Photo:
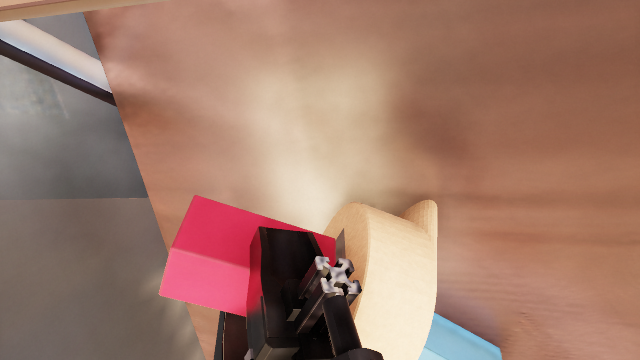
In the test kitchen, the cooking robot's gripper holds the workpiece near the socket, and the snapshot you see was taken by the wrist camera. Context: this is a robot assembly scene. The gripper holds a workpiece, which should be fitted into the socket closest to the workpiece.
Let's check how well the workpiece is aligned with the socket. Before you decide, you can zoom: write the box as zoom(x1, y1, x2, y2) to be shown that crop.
zoom(110, 40, 430, 360)
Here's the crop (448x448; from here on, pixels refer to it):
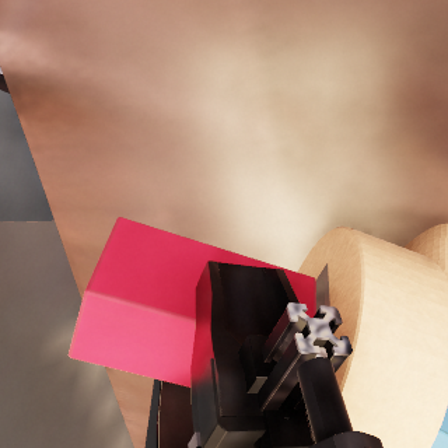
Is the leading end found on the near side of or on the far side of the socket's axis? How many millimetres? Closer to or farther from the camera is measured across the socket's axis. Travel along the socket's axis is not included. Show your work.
Leading end at (297, 342), socket at (303, 339)
Gap along the axis ≈ 4.2 mm
Pushed straight in, it lands at (310, 346)
Its miss has a component of 8.4 px to the near side
Scale that way ≈ 1.08 px/mm
Offset = 8.4 / 1.08 = 7.8 mm
Final answer: 7.8 mm to the near side
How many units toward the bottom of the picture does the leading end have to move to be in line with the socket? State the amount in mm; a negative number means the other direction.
-1.5
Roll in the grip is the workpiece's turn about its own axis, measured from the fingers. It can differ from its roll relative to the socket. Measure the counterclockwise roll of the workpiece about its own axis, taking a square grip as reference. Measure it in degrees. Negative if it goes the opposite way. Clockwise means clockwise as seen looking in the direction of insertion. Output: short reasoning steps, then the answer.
Across its leading end, its midline runs from (297, 384) to (297, 306)
Square in the fingers, that would run from (297, 384) to (297, 307)
So it's rolled about 2° clockwise
Final answer: -2
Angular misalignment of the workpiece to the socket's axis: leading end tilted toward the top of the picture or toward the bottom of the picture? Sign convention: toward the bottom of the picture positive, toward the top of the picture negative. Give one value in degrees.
-1
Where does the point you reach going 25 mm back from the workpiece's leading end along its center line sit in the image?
(217, 320)
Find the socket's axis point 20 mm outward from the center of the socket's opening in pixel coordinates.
(244, 320)
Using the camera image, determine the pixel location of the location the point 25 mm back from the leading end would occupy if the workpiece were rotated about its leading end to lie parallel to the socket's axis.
(217, 318)
